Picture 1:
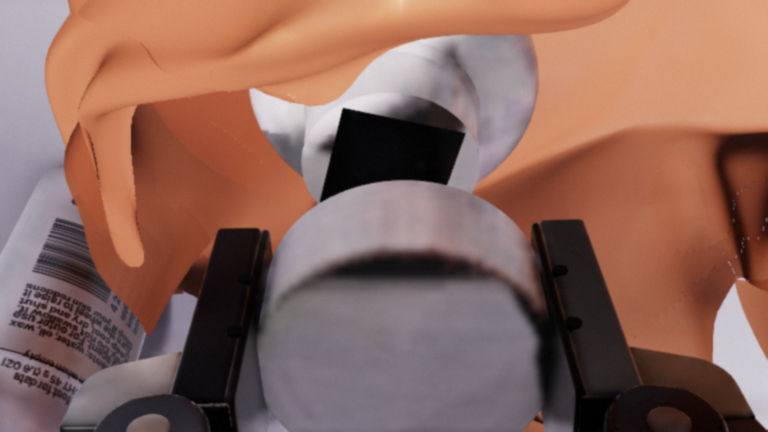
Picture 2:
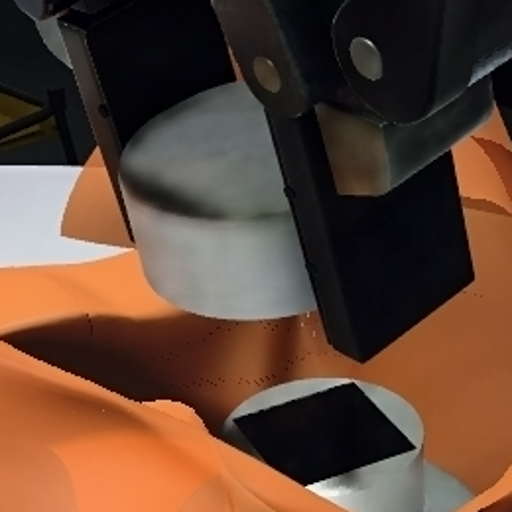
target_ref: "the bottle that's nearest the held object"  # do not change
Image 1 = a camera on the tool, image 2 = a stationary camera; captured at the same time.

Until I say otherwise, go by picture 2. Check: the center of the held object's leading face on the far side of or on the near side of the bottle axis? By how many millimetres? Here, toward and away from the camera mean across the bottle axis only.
0 mm

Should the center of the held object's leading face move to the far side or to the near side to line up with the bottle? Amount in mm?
0 mm

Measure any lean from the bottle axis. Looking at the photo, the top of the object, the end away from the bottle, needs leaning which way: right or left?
right

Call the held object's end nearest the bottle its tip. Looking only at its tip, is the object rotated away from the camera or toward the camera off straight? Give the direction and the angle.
Away from the camera, 4°
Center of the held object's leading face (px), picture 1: [404, 297]
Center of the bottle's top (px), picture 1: [390, 167]
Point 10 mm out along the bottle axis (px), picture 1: [389, 205]
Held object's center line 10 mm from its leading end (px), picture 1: [404, 344]
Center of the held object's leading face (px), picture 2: [279, 236]
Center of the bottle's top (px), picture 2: [321, 434]
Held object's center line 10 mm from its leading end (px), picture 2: [267, 174]
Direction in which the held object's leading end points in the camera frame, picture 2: [0.15, 0.79, 0.59]
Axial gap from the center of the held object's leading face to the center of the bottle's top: 34 mm
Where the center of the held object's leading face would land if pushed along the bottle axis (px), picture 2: [293, 434]
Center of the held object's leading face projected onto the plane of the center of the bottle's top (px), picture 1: [406, 153]
